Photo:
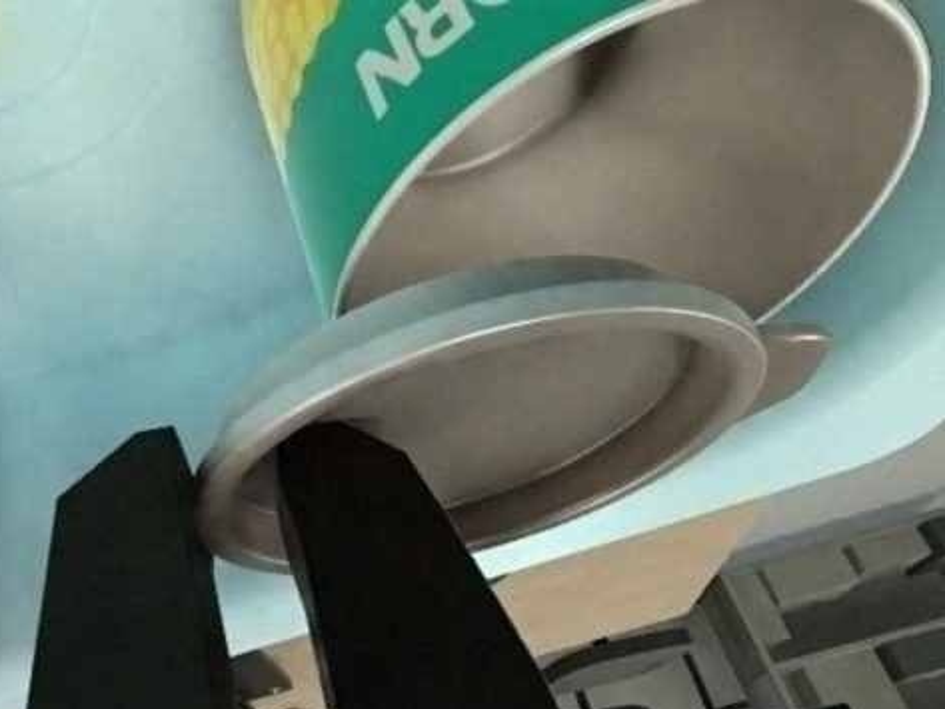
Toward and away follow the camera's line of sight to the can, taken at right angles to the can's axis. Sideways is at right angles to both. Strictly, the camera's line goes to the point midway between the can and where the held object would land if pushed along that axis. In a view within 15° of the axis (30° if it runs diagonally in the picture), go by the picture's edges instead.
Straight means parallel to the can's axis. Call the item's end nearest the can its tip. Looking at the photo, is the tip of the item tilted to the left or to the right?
To the right.

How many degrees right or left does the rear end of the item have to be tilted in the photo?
3° right.

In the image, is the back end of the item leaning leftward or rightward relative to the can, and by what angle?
Leftward, 3°

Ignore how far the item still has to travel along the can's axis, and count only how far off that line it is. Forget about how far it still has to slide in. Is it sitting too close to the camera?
No

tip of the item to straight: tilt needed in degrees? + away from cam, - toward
+4°

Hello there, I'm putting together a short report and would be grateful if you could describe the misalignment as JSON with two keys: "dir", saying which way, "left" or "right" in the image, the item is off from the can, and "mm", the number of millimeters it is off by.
{"dir": "left", "mm": 21.4}
